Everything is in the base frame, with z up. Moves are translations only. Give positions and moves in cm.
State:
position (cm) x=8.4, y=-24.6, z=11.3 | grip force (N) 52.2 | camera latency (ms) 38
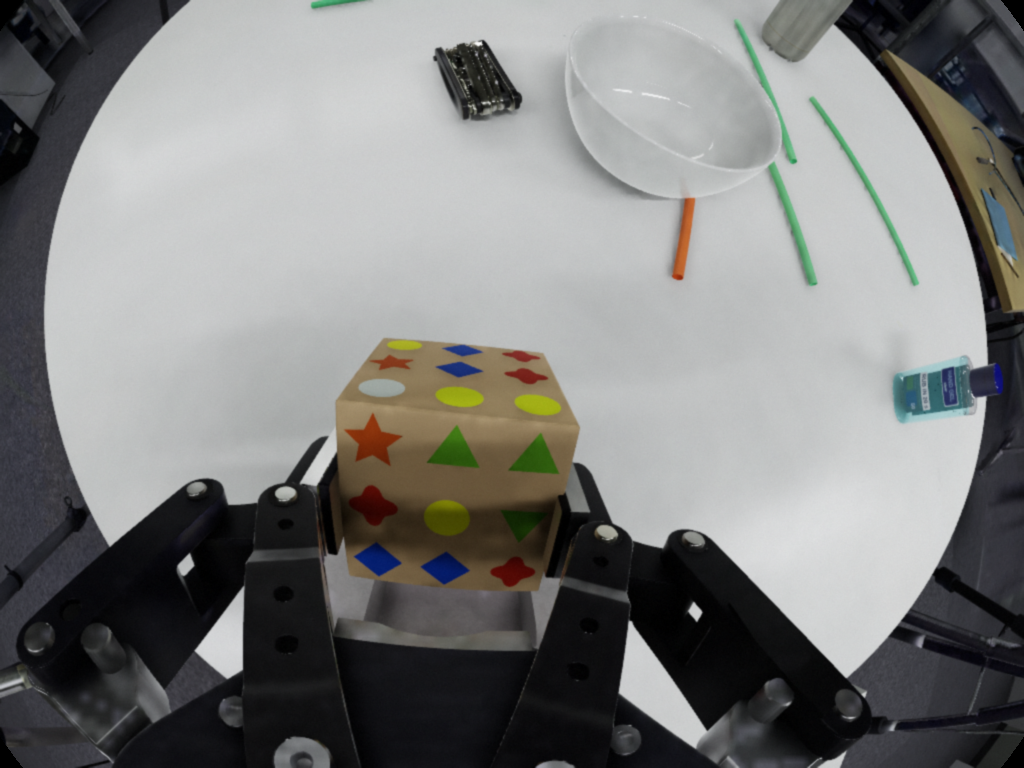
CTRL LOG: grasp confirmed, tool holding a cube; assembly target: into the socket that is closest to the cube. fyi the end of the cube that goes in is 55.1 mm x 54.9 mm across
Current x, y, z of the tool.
x=8.4, y=-24.6, z=11.3
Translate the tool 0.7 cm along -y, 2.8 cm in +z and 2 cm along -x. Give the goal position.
x=6.4, y=-25.3, z=14.1
